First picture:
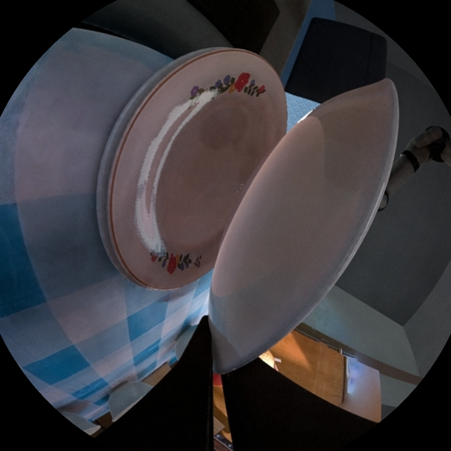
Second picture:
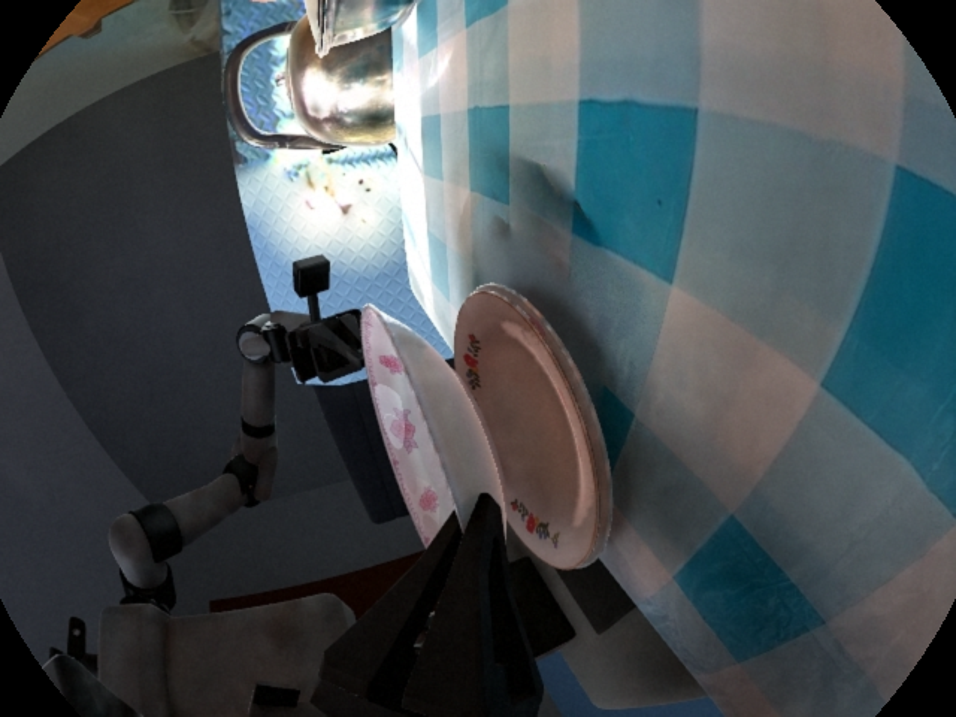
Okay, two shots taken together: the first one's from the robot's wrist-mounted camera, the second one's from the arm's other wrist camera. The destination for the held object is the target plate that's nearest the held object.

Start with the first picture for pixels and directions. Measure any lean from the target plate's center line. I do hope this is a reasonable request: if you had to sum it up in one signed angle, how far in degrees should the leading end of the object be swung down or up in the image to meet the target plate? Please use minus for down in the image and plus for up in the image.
-3°
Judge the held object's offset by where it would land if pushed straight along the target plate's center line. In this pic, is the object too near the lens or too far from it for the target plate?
Too far
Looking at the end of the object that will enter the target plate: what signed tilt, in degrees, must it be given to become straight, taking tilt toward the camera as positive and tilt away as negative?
3°
